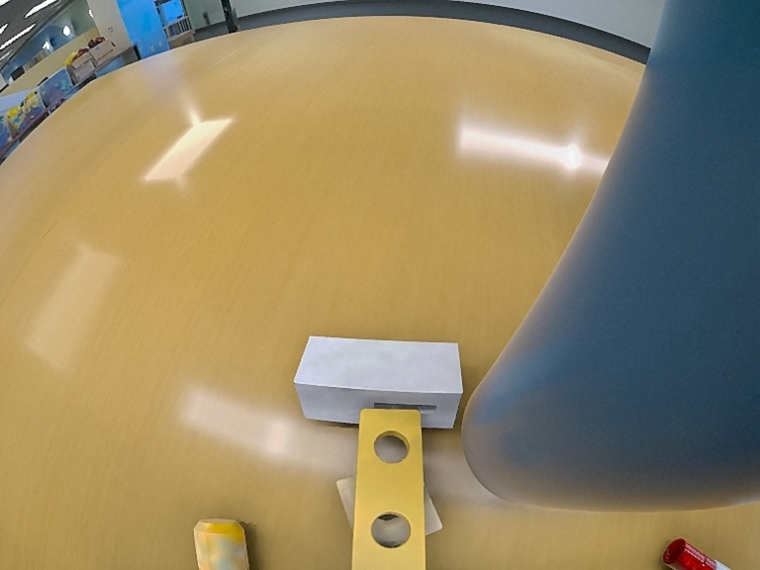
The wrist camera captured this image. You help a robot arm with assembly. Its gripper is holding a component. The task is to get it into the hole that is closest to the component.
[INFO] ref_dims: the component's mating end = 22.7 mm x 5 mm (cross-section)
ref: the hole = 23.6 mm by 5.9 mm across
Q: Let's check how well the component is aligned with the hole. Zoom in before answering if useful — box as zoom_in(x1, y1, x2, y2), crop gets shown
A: zoom_in(300, 330, 540, 570)
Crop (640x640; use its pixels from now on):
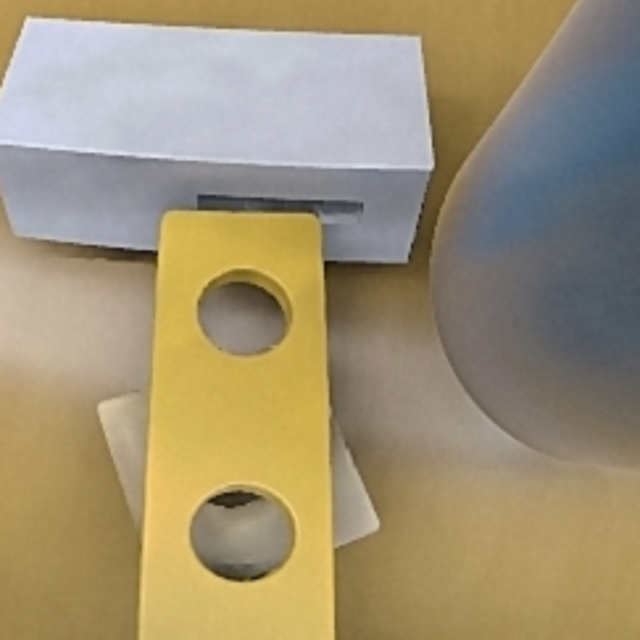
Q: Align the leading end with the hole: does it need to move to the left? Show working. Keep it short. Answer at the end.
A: Leading end at (241, 215), hole at (279, 210)
Gap along the axis ≈ 1.5 mm
Pushed straight in, it lands at (242, 207)
Its miss has a component of 37.1 px to the left
Scale that way ≈ 6.99 px/mm
Offset = 37.1 / 6.99 = 5.3 mm
Answer: no
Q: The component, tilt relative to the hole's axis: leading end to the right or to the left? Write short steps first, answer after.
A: Leading end at (241, 215)
50 mm back along its center line: (235, 568)
If it were straight, that would be at (207, 559)
The difference has a component of 27.4 px to the right
At about 8.73 px/mm, that's 27.4 / 8.73 = 3.1 mm
Its back end leans asin(3.1 / 50) = 4° that way, so its leading end points to the left
Answer: left
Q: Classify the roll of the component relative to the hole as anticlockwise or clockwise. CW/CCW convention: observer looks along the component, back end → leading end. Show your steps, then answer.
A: Across its leading end, its midline runs from (164, 210) to (317, 219)
Matched to the hole, that would run from (164, 214) to (318, 215)
So it's rolled about 7° clockwise
Answer: clockwise
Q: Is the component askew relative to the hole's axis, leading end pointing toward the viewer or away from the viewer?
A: toward
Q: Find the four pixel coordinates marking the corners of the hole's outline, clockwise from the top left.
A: (196, 193), (364, 201), (359, 224), (198, 217)
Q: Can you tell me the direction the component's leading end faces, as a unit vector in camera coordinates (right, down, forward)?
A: [0.03, -0.67, 0.74]
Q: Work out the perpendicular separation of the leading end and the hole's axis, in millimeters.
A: 5.3
